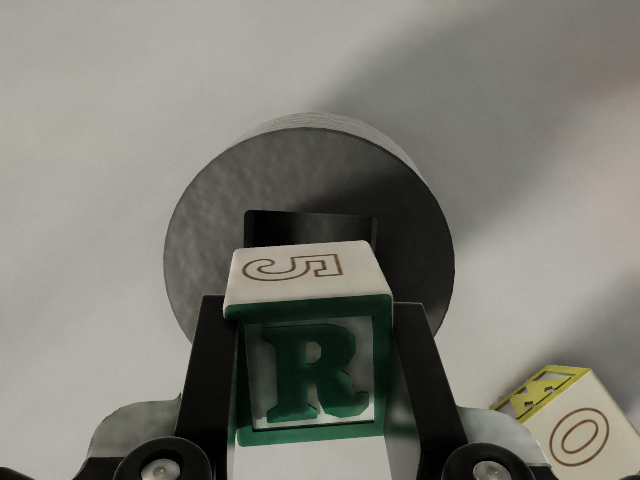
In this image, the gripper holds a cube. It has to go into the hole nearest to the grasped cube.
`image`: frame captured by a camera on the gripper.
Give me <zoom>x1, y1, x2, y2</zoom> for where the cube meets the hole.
<zoom>210, 120, 490, 400</zoom>
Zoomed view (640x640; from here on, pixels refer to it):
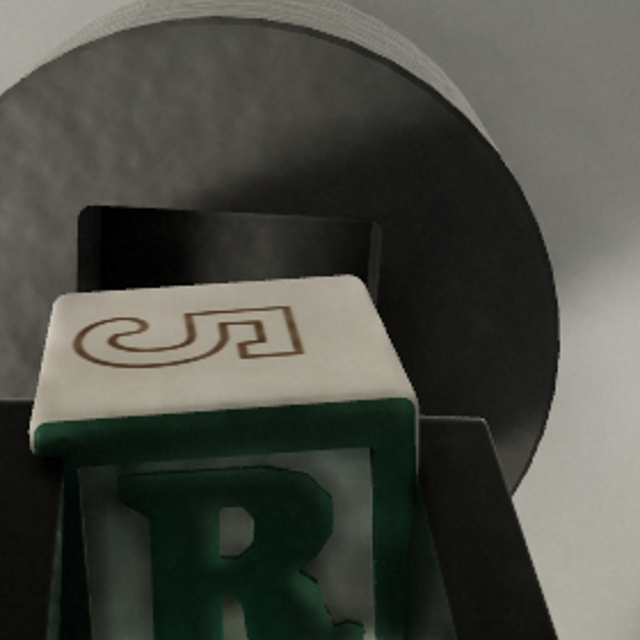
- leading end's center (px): (216, 423)
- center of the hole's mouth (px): (223, 354)
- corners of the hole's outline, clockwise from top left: (75, 204), (383, 220), (362, 496), (73, 480)
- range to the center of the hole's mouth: 15.2 cm
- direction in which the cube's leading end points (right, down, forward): [-0.06, -0.31, 0.95]
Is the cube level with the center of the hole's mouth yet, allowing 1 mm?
no
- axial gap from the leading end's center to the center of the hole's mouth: 11 mm
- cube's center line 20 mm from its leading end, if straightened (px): (202, 514)
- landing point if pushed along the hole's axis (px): (222, 381)
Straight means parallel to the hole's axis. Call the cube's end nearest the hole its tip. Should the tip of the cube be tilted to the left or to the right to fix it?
The tip should be tilted to the right.
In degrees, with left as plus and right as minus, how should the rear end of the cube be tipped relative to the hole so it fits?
+6°
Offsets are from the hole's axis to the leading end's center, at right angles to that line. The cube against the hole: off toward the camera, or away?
away
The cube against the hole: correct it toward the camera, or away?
toward the camera
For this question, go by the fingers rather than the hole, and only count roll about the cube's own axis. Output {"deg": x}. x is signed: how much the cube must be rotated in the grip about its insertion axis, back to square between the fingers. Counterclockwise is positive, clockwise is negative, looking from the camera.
{"deg": -6}
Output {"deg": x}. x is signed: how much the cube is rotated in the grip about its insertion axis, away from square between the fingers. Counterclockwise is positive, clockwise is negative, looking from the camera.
{"deg": 6}
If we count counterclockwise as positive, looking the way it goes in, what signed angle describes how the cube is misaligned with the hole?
5°
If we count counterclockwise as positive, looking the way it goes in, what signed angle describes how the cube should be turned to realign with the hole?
-5°
